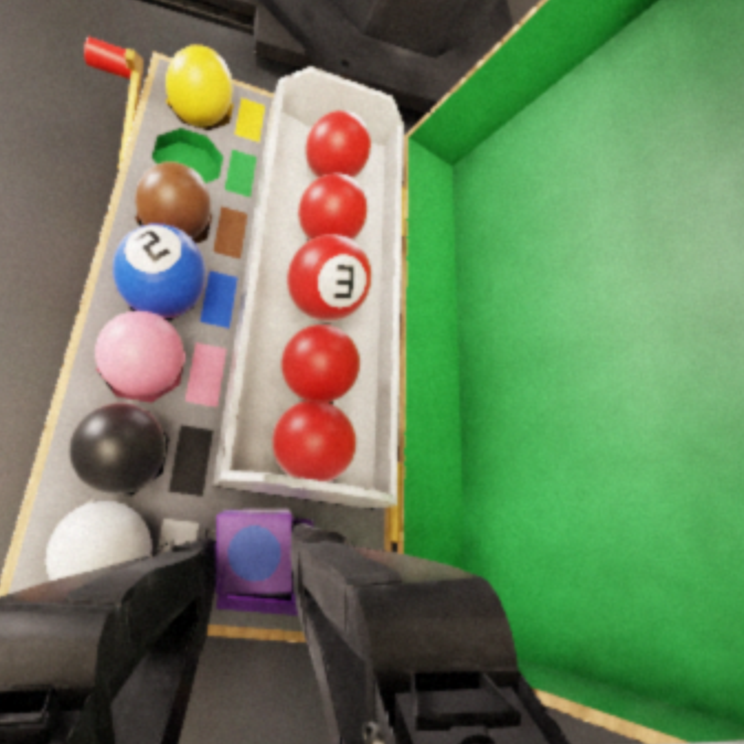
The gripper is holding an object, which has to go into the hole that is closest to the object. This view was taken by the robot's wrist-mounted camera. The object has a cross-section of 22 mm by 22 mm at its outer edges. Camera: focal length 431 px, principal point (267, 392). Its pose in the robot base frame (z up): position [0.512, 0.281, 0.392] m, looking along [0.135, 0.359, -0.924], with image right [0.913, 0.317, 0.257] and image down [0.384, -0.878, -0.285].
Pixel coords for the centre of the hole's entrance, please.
(267, 562)

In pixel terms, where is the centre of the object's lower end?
(257, 543)

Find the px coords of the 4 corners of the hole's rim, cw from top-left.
(237, 520), (305, 530), (298, 605), (226, 597)

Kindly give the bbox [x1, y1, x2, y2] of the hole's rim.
[226, 520, 305, 605]

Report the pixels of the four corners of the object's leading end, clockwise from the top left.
(224, 509), (289, 509), (290, 578), (223, 579)

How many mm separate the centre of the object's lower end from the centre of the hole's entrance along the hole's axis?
Can't tell exactly from this far: roughly 0 to 10 mm. A closer look would settle it.

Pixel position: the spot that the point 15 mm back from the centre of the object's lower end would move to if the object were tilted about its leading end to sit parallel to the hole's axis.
(268, 545)

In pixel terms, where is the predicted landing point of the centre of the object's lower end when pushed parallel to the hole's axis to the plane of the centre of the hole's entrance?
(251, 542)

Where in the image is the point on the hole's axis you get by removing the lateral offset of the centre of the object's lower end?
(273, 564)

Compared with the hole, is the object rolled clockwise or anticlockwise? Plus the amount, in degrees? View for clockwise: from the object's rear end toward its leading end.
9° anticlockwise

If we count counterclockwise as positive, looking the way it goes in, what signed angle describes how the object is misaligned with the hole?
9°

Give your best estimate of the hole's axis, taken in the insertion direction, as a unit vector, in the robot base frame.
[0.00, 0.00, -1.00]

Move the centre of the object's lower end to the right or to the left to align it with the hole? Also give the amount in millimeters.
5.7 mm right

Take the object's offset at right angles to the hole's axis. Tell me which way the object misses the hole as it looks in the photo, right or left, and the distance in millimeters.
Left, 5.7 millimeters

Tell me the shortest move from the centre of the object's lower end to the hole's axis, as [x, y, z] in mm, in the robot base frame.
[7.6, -4.3, 0.0]

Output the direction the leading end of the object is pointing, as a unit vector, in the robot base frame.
[0.23, 0.16, -0.96]

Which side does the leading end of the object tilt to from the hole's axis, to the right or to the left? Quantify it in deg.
15° right

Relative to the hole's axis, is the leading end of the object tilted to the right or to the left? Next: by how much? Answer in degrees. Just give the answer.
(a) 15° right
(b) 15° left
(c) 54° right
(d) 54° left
a

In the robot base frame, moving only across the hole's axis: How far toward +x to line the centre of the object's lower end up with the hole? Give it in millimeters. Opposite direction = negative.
7.6

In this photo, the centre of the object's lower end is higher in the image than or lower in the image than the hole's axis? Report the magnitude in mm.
6.5 mm higher

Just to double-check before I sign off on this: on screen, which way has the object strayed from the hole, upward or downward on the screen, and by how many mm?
Upward, 6.5 mm

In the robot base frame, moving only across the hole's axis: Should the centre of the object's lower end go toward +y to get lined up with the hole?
no
